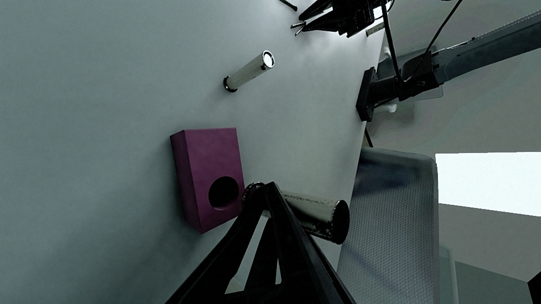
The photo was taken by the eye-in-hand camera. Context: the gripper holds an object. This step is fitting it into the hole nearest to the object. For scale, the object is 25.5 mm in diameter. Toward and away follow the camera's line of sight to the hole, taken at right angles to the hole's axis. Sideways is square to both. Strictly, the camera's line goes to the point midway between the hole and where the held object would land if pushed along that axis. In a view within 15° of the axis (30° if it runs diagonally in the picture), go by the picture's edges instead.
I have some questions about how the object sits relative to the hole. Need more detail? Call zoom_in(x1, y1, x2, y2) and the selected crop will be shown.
zoom_in(160, 80, 380, 300)
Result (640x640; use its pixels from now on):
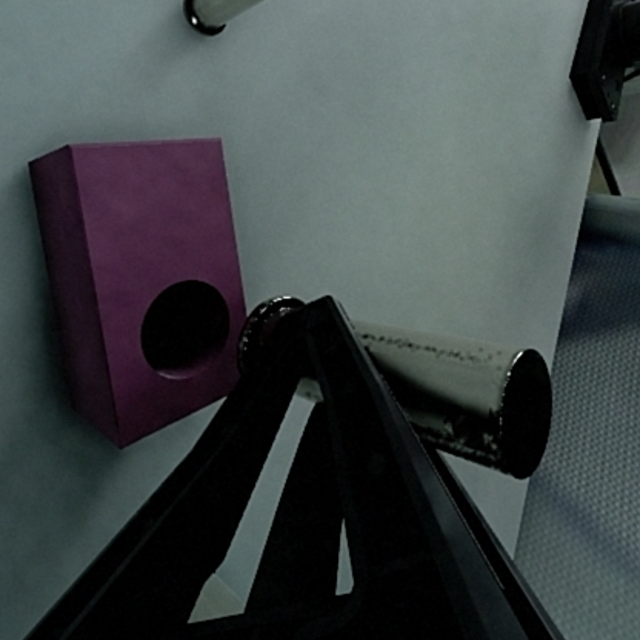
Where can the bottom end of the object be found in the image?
[277, 345]
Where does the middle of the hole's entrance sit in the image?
[188, 328]
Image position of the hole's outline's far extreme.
[227, 339]
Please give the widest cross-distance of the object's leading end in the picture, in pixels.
103
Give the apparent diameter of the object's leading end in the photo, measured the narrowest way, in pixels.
75
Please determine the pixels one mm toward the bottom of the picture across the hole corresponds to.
3.8
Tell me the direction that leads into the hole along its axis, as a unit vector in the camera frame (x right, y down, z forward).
[-0.70, 0.04, 0.72]
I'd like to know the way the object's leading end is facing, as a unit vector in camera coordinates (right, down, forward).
[-0.69, 0.04, 0.72]
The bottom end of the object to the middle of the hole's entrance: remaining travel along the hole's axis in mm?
23.3 mm
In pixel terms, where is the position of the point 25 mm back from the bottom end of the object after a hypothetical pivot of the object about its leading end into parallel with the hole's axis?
[348, 364]
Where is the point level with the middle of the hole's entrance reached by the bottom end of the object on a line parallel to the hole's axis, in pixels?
[227, 331]
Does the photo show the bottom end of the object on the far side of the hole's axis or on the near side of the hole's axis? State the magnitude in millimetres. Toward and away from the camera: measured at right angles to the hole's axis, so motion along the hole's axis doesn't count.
12.6 mm to the far side
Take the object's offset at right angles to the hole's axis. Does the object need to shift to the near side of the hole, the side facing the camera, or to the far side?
near
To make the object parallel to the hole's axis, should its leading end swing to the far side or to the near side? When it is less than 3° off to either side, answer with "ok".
ok
